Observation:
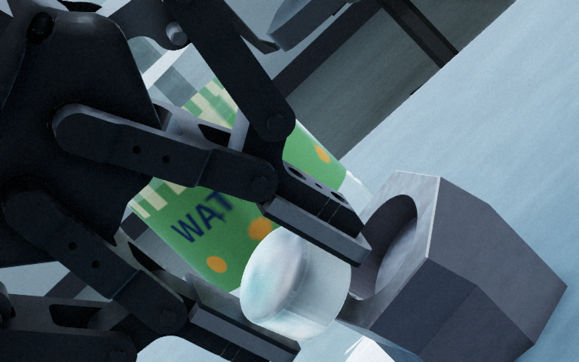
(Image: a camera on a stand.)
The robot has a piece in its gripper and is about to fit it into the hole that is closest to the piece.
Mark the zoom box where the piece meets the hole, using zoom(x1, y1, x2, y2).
zoom(190, 62, 490, 362)
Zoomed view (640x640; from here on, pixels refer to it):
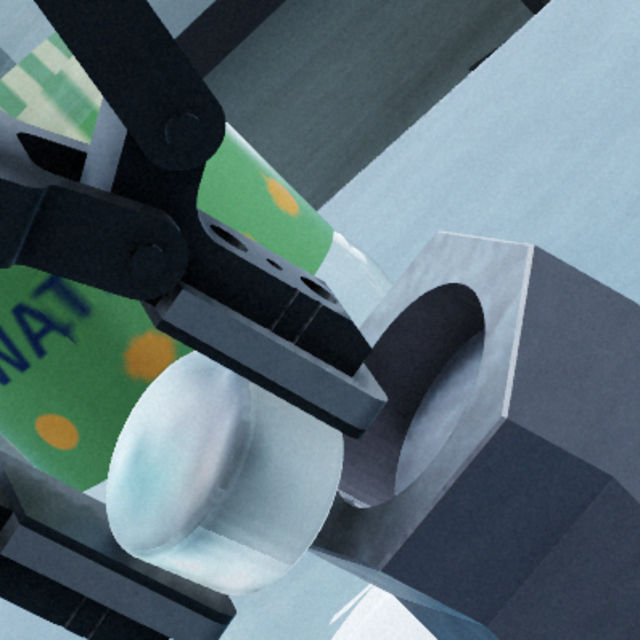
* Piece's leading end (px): [274, 493]
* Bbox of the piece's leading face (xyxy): [202, 391, 348, 598]
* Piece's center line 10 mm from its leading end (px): [220, 468]
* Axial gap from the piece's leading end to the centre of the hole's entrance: 12.1 mm
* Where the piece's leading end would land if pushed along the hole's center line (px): [342, 529]
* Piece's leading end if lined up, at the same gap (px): [340, 358]
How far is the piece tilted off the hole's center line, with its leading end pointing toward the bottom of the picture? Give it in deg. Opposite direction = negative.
-1
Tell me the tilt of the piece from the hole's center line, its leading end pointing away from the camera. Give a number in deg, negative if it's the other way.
8
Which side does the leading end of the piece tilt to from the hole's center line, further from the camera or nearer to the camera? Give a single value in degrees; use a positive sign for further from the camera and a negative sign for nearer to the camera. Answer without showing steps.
8
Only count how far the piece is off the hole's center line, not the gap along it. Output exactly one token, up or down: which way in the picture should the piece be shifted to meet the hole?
up
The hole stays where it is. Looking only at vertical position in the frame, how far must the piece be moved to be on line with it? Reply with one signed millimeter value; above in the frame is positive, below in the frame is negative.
+21.5 mm
